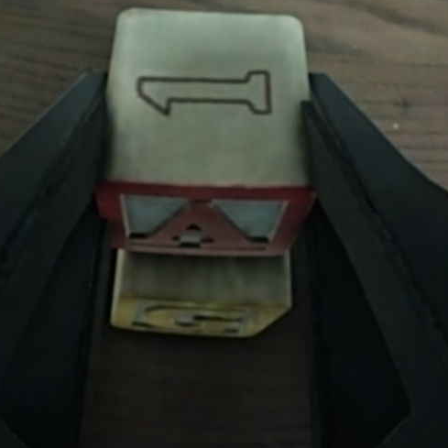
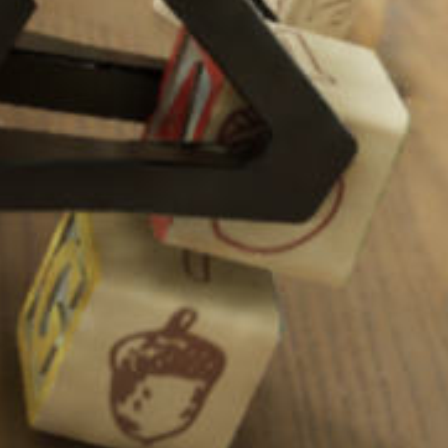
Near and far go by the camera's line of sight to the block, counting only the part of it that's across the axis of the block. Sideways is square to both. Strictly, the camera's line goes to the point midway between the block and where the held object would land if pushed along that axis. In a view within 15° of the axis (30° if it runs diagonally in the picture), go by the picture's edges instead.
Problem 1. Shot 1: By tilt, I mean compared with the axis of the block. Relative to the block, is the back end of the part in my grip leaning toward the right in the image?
No
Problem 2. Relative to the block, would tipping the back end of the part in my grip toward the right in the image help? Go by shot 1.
Yes
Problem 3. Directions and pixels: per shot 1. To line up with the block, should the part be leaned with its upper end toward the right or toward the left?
Its upper end should be leaned toward the right.
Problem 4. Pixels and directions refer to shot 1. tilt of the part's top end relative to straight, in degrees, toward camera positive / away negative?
+3.7°
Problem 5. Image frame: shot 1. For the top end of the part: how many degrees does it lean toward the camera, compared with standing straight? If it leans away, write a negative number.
+3.7°
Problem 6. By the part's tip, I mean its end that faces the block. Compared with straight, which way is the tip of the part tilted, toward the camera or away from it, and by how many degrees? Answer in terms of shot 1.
Away from the camera, 3.7°
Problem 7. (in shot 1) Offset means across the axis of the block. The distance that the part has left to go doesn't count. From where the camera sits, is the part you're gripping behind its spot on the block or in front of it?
Behind
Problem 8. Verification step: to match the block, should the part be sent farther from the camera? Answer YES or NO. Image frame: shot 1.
NO
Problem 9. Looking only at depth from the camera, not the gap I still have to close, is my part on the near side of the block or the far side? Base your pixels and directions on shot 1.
It's on the far side.
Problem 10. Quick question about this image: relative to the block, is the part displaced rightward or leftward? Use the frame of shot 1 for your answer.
It's displaced leftward.
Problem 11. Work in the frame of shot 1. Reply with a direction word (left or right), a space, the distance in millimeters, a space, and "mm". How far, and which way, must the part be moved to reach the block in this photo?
right 5.5 mm
